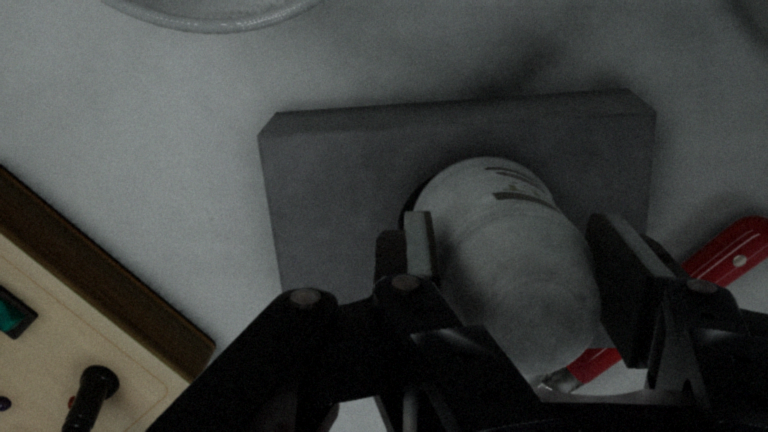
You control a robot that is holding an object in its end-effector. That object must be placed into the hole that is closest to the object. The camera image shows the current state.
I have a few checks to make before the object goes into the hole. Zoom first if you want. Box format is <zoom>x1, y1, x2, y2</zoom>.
<zoom>260, 22, 670, 432</zoom>
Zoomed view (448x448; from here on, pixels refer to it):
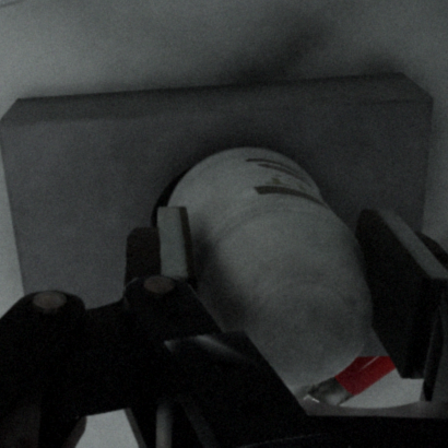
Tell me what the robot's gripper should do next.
Tilt the object's rear end 6.0° to the left and 8.2° further from the camera, pivoting on its leading end. Shift the object 3.8 mm to the left and 4.0 mm further from the camera. Then push it straight in.
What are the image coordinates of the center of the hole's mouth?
(232, 234)
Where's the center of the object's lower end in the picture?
(244, 226)
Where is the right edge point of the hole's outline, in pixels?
(315, 221)
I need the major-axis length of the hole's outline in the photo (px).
167
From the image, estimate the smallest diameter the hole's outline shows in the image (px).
149
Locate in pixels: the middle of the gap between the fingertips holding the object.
(267, 244)
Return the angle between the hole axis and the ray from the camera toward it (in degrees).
25.7
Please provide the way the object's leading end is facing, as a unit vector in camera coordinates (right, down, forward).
[-0.01, -0.25, 0.97]
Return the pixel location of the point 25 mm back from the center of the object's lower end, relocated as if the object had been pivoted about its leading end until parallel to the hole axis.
(251, 267)
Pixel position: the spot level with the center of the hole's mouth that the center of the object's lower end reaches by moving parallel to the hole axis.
(243, 219)
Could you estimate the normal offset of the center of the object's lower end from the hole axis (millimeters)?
5.5
